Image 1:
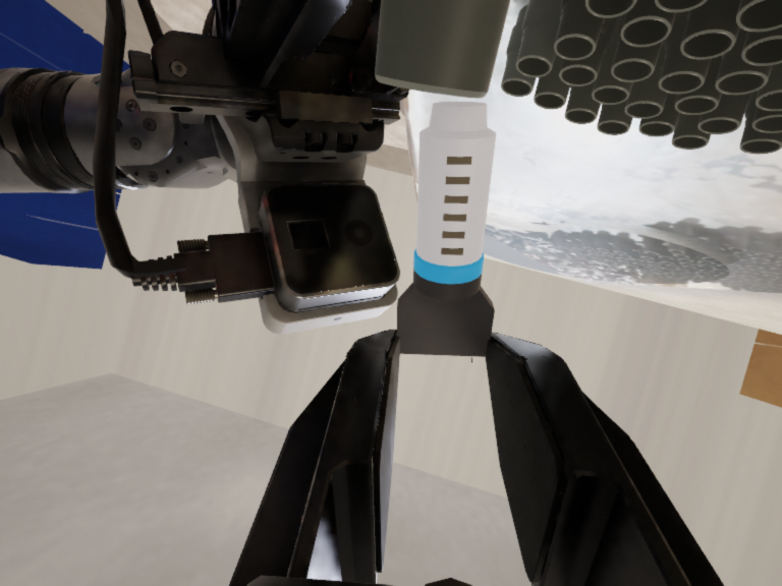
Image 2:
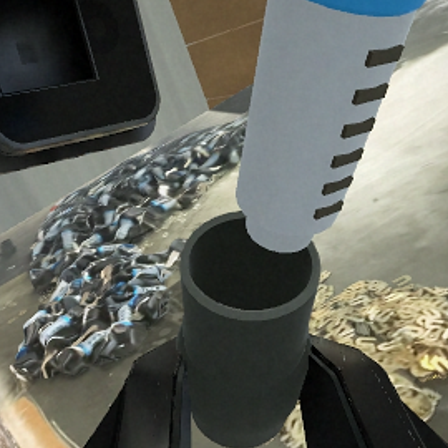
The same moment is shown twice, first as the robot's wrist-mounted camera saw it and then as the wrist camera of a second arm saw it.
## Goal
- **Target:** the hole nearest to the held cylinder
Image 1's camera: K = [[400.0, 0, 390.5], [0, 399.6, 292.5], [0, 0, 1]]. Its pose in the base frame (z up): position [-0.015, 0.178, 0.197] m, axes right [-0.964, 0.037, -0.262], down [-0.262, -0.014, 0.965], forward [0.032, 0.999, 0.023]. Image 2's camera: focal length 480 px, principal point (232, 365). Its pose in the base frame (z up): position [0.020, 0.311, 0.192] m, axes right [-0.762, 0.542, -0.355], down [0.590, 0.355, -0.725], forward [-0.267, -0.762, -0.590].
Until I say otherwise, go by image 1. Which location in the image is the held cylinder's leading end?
(459, 103)
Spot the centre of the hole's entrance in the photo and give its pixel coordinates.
(430, 88)
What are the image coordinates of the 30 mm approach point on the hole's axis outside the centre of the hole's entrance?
(406, 237)
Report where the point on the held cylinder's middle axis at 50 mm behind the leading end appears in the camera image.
(443, 325)
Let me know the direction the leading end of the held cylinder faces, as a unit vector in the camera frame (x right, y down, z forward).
[-0.01, -0.86, -0.51]
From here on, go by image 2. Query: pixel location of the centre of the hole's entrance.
(250, 258)
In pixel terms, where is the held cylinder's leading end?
(279, 229)
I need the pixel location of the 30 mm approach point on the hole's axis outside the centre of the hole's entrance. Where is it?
(269, 33)
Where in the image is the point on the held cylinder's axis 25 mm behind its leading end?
(330, 41)
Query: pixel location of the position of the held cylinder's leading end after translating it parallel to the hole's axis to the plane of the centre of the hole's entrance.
(278, 238)
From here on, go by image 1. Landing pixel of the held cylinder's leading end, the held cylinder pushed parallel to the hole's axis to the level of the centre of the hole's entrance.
(461, 93)
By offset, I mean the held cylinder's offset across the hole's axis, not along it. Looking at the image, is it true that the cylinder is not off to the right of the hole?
No
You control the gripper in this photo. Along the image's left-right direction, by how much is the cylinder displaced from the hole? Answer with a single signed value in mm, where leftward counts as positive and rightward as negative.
-5.9 mm
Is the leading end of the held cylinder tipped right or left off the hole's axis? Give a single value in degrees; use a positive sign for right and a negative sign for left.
-7.6
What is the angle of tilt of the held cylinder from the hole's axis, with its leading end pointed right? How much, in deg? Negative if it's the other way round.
-7.6
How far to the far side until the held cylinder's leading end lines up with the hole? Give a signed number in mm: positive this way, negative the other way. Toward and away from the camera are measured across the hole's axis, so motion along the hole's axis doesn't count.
0.6
